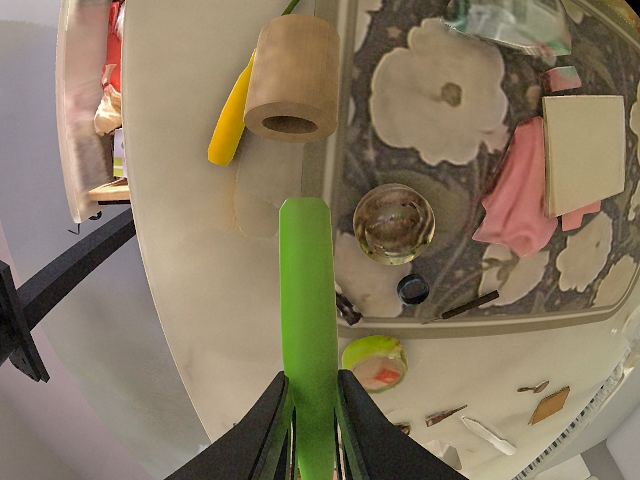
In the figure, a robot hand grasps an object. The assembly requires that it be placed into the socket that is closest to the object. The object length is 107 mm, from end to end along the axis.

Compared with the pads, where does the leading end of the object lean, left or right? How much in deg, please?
0°
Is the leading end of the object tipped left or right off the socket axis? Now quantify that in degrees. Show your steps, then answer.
Leading end at (304, 200)
50 mm back along its center line: (311, 358)
If it were straight, that would be at (295, 358)
The difference has a component of 15.5 px right
At about 3.17 px/mm, that's 15.5 / 3.17 = 4.9 mm
Its back end leans asin(4.9 / 50) = 6° that way, so its leading end points left
Answer: left, 6°
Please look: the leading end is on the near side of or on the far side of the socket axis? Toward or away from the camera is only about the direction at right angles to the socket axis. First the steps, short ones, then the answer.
Leading end at (304, 200), socket at (289, 125)
Gap along the axis ≈ 24.1 mm
Pushed straight in, it lands at (309, 130)
Its miss has a component of 3.2 px to the far side
Scale that way ≈ 1.3 px/mm
Offset = 3.2 / 1.3 = 2.5 mm
Answer: far side
